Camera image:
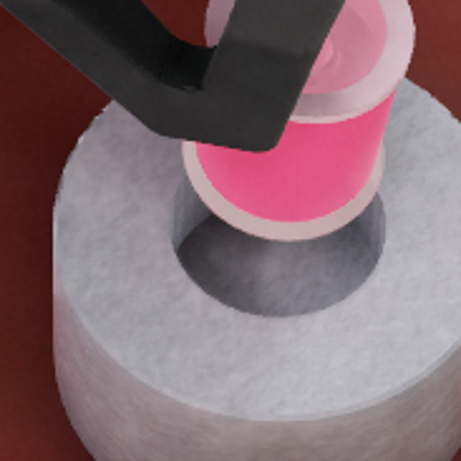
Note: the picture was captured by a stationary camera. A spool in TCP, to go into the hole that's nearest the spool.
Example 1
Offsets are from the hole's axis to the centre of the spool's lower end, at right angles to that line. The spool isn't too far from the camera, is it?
Yes, it is.
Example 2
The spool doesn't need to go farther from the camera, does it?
No, it doesn't.
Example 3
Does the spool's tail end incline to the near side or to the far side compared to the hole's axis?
Near side
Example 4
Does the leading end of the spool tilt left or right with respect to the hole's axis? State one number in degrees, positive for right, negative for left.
-4.6
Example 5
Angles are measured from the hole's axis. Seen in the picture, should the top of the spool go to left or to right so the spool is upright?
left
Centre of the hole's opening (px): x=277, y=224
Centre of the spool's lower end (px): x=282, y=154
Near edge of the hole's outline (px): x=272, y=317
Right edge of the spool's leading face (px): x=383, y=164
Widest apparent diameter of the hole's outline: 217 px
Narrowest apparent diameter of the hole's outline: 182 px
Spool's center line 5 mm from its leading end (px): x=287, y=132
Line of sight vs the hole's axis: 32.5 deg
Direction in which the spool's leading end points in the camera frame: [-0.08, 0.49, 0.87]
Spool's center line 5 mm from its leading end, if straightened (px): x=284, y=130
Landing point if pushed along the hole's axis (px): x=281, y=185
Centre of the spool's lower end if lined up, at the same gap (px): x=279, y=194
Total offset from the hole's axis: 5.3 mm
